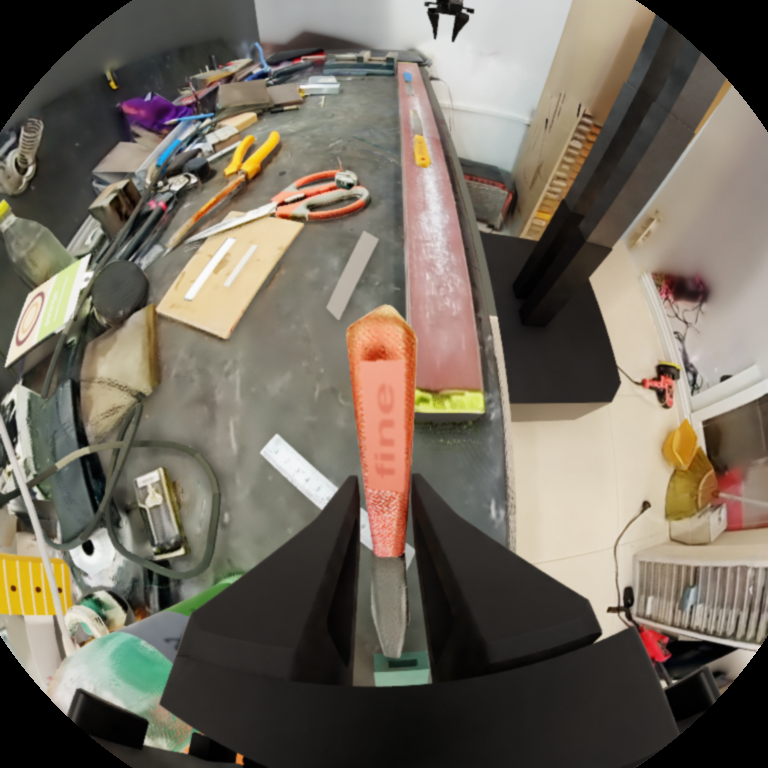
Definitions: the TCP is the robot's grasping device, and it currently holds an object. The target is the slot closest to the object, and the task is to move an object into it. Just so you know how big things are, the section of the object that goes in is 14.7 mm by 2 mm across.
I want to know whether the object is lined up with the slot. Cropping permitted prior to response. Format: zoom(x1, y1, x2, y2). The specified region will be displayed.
zoom(340, 590, 440, 690)
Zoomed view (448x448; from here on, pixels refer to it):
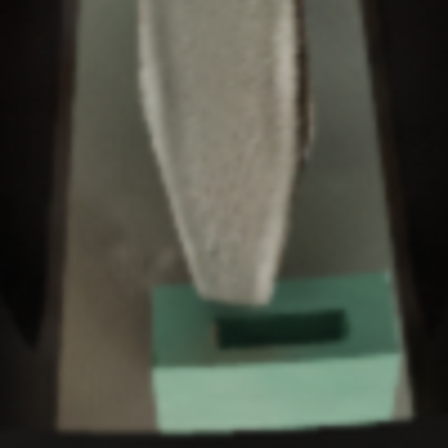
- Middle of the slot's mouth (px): (280, 330)
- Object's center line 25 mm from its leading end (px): (231, 215)
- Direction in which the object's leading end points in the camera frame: [0.03, 0.97, 0.25]
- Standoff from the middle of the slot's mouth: 0.40 cm
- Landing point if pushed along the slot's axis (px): (233, 312)
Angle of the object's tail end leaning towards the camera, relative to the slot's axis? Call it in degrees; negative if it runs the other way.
4
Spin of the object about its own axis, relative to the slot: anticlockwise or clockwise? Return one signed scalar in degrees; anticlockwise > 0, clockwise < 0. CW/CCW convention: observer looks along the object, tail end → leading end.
-13
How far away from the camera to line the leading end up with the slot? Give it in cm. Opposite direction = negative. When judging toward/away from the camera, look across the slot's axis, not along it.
-0.31
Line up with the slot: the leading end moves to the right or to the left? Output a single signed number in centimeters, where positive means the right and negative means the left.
0.61
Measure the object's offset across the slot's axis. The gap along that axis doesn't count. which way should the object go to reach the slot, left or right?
right
